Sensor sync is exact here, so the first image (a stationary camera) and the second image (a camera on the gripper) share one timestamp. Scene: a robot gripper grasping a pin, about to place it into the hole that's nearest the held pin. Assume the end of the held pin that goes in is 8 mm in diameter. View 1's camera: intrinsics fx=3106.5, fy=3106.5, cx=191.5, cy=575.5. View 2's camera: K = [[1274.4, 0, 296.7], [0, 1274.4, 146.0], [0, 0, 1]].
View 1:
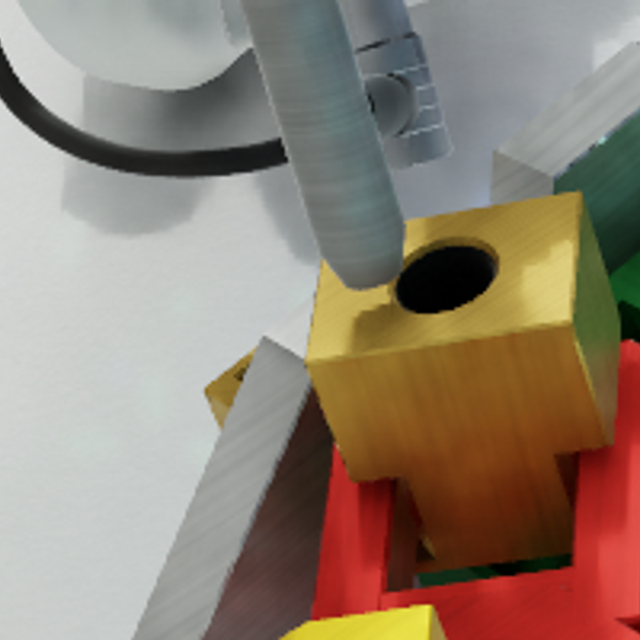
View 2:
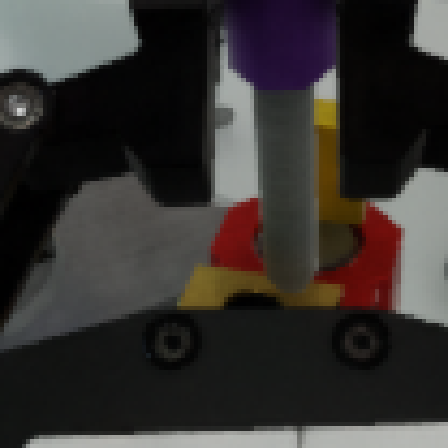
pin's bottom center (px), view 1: (374, 280)
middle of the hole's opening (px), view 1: (443, 275)
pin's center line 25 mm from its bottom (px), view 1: (291, 8)
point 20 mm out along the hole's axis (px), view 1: (381, 98)
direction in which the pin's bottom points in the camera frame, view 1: [0.30, 0.88, 0.37]
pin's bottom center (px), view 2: (291, 281)
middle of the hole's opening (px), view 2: (254, 310)
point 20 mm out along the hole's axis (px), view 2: (252, 202)
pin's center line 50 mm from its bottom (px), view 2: (282, 63)
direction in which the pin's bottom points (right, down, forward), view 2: [0.02, 0.62, 0.79]
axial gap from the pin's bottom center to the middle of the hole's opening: 3.7 mm
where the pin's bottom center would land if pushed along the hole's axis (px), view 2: (291, 300)
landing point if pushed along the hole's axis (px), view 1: (386, 311)

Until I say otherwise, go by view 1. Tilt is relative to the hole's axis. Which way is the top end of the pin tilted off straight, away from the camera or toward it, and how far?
Away from the camera, 20.1 degrees

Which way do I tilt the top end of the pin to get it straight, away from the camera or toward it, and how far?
Toward the camera, 20.1 degrees

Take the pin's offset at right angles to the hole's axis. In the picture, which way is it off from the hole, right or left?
left

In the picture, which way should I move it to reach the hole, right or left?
right

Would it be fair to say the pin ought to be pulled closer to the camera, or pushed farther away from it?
pushed

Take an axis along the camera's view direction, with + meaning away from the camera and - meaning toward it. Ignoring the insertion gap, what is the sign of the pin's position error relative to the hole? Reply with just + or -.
-

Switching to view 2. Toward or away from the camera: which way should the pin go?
Toward the camera

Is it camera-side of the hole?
No.
